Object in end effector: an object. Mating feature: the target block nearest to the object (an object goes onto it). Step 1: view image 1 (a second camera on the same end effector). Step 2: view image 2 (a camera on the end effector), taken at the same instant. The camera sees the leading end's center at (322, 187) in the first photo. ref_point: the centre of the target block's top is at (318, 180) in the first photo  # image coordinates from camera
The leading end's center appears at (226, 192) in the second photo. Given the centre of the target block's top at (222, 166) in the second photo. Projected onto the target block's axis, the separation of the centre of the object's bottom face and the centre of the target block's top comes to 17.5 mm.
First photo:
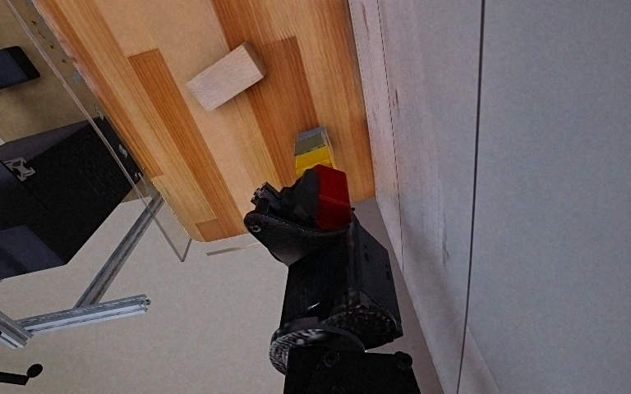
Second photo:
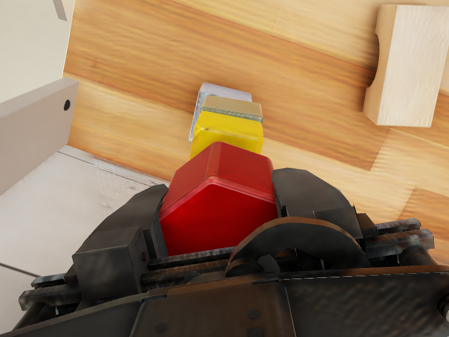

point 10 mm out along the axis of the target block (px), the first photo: (319, 187)
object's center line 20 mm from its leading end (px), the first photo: (323, 203)
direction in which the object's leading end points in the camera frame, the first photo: [0.01, -0.57, 0.82]
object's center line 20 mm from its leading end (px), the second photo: (225, 214)
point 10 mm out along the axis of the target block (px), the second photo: (221, 175)
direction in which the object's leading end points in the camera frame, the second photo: [0.03, -0.32, 0.95]
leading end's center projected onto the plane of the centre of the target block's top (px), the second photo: (228, 175)
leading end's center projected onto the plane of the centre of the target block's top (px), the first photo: (321, 176)
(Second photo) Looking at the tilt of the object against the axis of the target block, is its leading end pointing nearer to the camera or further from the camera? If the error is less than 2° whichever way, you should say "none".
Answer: further
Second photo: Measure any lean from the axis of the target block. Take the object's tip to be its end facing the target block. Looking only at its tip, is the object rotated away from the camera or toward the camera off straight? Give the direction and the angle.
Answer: Away from the camera, 3°
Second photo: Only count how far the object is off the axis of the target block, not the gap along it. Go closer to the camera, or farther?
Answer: Closer.
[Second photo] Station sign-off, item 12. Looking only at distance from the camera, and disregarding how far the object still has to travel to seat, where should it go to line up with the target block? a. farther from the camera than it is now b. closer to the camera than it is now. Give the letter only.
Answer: b
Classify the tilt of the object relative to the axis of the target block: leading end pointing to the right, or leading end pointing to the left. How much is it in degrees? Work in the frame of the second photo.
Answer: left, 1°
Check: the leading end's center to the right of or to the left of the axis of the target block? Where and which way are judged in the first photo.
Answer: right
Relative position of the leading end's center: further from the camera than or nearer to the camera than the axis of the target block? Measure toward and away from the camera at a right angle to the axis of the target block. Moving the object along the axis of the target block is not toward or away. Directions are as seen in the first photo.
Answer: nearer
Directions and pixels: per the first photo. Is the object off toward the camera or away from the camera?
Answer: toward the camera
